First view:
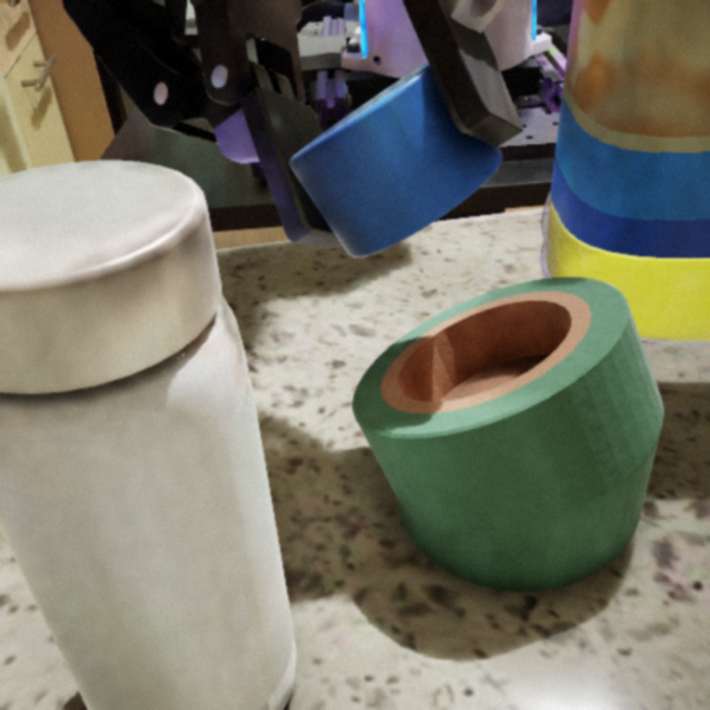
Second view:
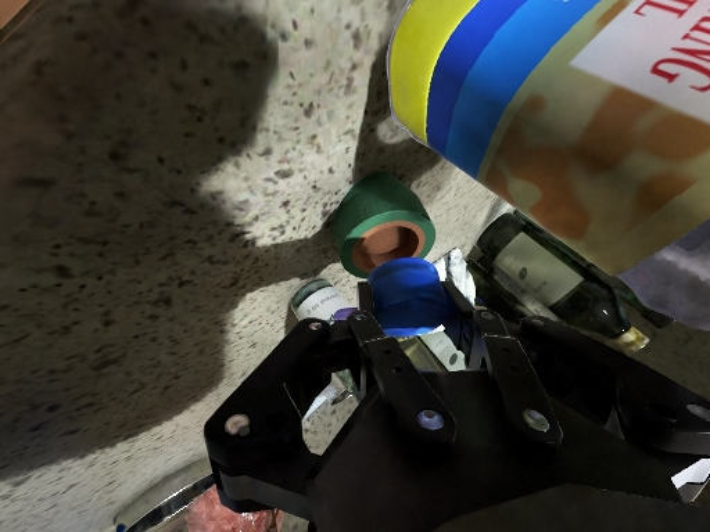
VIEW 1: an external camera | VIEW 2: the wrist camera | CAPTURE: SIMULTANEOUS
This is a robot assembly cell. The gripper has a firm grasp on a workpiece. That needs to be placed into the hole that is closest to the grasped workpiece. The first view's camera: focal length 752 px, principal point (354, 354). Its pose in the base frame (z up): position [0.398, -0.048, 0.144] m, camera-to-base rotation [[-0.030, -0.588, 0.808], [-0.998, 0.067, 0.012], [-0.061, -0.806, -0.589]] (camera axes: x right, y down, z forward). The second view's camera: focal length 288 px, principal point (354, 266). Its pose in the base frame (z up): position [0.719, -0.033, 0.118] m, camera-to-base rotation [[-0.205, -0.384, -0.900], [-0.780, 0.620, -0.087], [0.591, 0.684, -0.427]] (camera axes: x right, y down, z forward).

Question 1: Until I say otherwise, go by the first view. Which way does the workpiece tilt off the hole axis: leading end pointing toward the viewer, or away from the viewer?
Toward

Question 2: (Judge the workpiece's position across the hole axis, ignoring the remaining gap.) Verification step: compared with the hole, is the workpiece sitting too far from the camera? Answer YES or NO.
YES

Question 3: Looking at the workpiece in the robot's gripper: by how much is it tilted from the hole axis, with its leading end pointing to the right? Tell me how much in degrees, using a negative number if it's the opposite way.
+8

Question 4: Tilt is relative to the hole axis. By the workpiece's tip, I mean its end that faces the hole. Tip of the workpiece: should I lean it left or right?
Left.
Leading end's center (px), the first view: (425, 208)
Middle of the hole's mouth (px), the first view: (481, 347)
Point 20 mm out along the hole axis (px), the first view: (448, 273)
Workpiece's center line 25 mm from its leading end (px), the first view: (367, 113)
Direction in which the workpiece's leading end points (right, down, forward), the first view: [0.55, 0.78, 0.29]
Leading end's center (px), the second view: (401, 279)
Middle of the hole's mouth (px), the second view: (388, 249)
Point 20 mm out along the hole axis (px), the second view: (397, 272)
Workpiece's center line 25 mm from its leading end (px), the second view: (409, 317)
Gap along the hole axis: 33.2 mm
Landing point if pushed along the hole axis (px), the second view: (386, 239)
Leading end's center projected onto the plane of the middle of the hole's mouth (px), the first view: (478, 329)

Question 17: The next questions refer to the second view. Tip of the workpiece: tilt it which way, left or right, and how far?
8° to the left

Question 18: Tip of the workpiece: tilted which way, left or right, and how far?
8° to the right
